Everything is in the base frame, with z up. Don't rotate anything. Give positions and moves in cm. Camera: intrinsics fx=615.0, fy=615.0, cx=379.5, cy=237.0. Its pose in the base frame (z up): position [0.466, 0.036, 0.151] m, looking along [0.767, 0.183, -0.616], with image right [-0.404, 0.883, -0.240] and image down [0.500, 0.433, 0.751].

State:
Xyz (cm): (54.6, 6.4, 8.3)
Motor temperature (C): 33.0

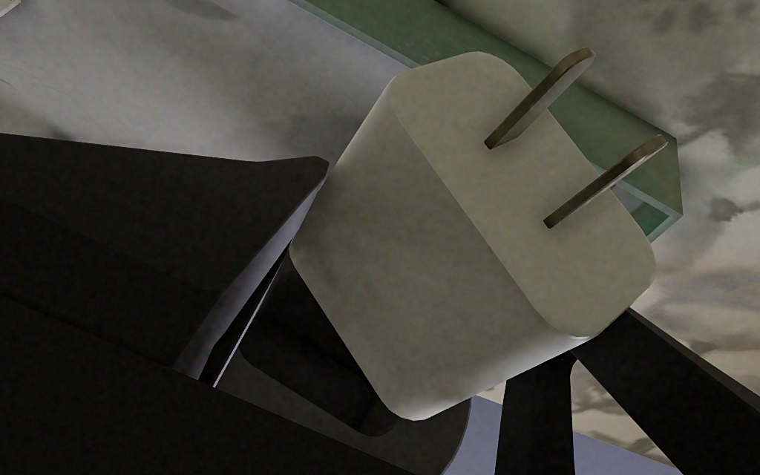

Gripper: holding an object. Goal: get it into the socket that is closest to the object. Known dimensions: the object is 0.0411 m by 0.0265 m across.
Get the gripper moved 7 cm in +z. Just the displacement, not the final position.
(0.0, 0.0, 7.0)
